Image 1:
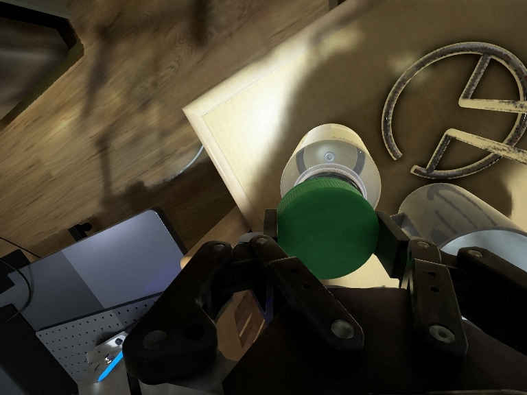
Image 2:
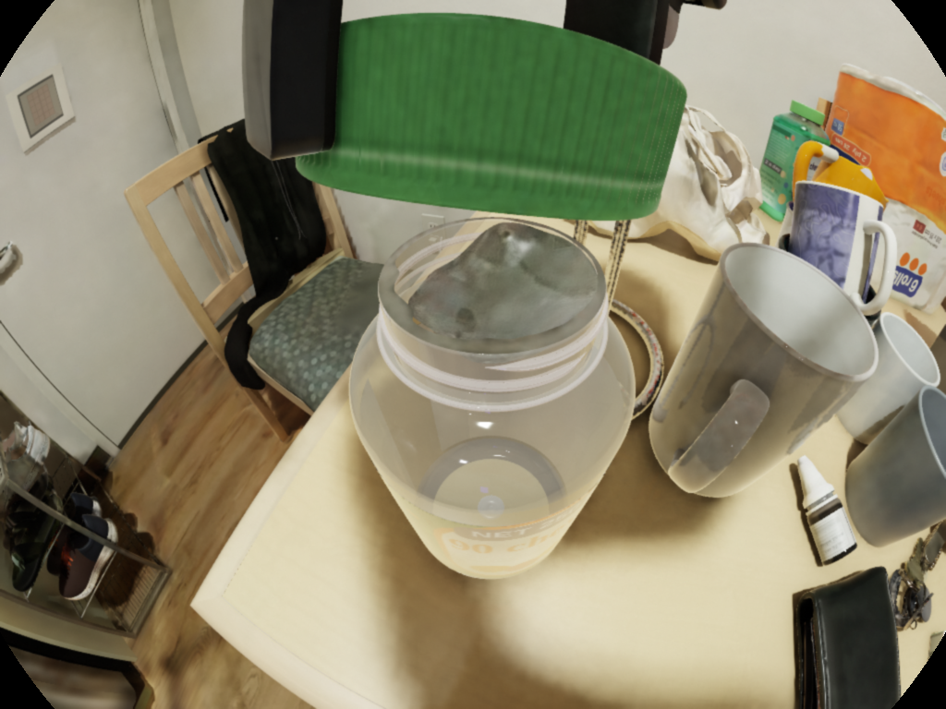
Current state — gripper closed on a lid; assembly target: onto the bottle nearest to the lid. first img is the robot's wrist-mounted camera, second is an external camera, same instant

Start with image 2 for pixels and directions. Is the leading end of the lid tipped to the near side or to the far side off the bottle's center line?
near side
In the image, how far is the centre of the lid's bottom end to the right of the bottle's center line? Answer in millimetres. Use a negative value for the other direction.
-2
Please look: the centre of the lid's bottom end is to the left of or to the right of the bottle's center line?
left
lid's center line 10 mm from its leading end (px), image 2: (487, 101)
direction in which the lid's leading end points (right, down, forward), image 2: [-0.11, 0.76, 0.64]
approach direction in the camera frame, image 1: [0.23, -0.36, 0.91]
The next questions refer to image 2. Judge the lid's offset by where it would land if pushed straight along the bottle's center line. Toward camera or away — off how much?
4 mm toward the camera.
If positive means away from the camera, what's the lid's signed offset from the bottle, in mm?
-4 mm
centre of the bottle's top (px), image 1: (328, 204)
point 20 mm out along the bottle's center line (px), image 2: (491, 181)
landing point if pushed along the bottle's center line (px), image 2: (483, 279)
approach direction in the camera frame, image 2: [0.04, 0.67, 0.74]
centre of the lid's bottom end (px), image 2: (480, 159)
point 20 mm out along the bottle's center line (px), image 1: (327, 216)
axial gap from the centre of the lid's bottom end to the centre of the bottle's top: 26 mm
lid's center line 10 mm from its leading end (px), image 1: (324, 229)
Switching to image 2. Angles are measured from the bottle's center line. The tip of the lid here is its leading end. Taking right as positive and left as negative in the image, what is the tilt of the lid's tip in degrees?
-8°
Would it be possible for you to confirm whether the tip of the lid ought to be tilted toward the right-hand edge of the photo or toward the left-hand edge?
It ought to be tilted toward the right-hand edge.
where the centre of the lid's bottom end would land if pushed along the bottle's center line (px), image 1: (322, 206)
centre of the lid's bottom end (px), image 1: (321, 222)
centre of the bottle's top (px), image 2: (492, 269)
